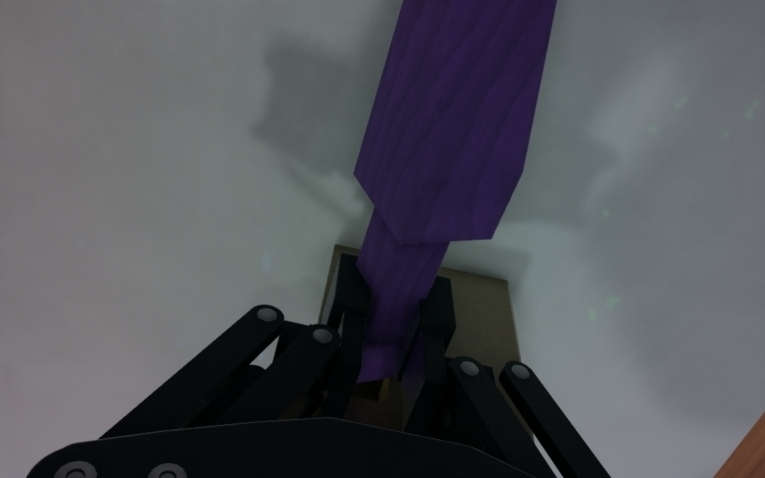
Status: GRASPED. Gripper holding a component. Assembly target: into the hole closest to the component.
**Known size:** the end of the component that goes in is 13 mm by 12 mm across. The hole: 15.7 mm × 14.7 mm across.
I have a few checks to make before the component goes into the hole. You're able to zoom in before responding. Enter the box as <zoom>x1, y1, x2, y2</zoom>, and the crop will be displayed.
<zoom>210, 180, 450, 420</zoom>
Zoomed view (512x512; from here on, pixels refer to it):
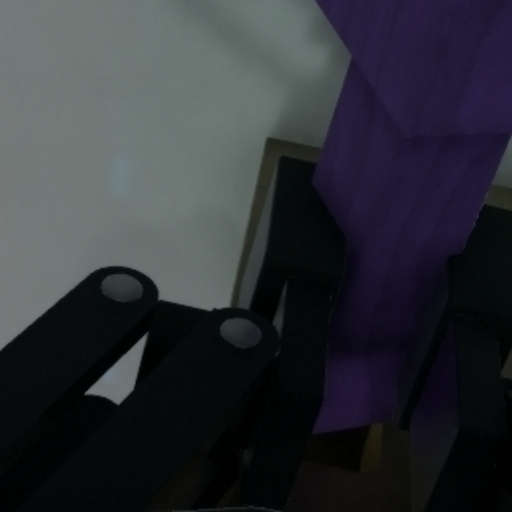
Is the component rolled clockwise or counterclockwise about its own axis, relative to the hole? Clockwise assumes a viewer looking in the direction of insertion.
counterclockwise
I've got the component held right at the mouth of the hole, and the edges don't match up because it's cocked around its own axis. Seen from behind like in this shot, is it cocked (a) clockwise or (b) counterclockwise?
b
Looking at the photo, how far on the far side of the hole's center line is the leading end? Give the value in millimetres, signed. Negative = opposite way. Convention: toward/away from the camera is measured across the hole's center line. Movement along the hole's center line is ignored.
+0.3
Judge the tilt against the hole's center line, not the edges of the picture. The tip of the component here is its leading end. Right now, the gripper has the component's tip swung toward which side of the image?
Left
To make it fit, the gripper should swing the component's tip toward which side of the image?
Right
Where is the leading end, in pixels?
(322, 387)
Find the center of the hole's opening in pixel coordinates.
(317, 406)
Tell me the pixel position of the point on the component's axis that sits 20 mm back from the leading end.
(373, 253)
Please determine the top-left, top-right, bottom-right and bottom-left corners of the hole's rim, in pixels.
(260, 342), (386, 368), (378, 475), (240, 448)
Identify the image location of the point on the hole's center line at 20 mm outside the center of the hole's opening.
(354, 272)
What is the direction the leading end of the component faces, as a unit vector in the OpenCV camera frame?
[-0.27, 0.78, 0.56]
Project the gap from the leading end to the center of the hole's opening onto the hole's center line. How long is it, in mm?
2.7 mm
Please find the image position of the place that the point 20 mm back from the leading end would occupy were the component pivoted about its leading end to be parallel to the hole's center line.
(360, 250)
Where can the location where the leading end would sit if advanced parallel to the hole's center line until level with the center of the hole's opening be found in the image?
(318, 404)
